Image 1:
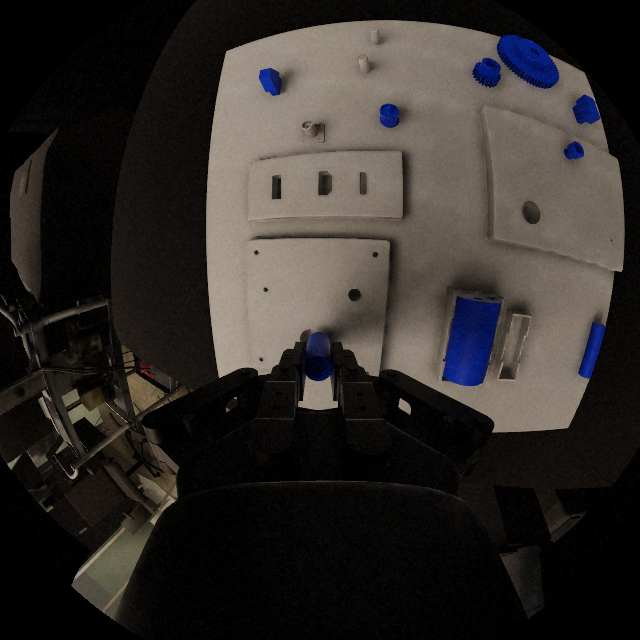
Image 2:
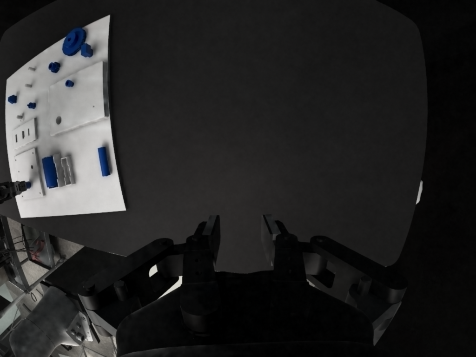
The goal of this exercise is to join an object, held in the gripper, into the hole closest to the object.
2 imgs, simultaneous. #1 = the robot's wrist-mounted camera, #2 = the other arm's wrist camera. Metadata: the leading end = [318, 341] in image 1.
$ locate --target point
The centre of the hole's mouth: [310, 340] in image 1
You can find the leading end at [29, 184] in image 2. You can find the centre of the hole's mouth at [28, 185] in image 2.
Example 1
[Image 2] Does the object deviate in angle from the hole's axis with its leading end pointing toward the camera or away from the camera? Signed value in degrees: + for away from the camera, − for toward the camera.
15
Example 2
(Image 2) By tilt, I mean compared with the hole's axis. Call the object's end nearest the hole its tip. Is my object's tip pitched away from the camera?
Yes.
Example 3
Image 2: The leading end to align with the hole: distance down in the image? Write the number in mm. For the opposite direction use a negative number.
0.2
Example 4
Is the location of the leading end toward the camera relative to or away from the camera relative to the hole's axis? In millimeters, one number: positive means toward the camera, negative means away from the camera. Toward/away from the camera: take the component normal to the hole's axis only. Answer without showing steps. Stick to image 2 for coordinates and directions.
7.2
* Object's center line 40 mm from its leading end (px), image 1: [318, 363]
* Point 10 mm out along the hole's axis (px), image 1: [306, 344]
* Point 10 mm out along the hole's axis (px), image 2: [25, 185]
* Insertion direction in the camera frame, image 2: [-0.01, -0.18, 0.98]
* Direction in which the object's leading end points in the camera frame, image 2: [-0.26, -0.10, 0.96]
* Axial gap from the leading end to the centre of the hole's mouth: 2.9 mm
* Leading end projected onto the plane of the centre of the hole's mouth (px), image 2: [29, 184]
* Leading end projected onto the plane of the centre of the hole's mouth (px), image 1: [319, 340]
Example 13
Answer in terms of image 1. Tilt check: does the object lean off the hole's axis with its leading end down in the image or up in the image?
Down
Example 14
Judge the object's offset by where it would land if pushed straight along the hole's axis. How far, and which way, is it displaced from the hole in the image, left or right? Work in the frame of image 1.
7.2 mm right
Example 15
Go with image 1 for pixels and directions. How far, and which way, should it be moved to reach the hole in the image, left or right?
7.2 mm left
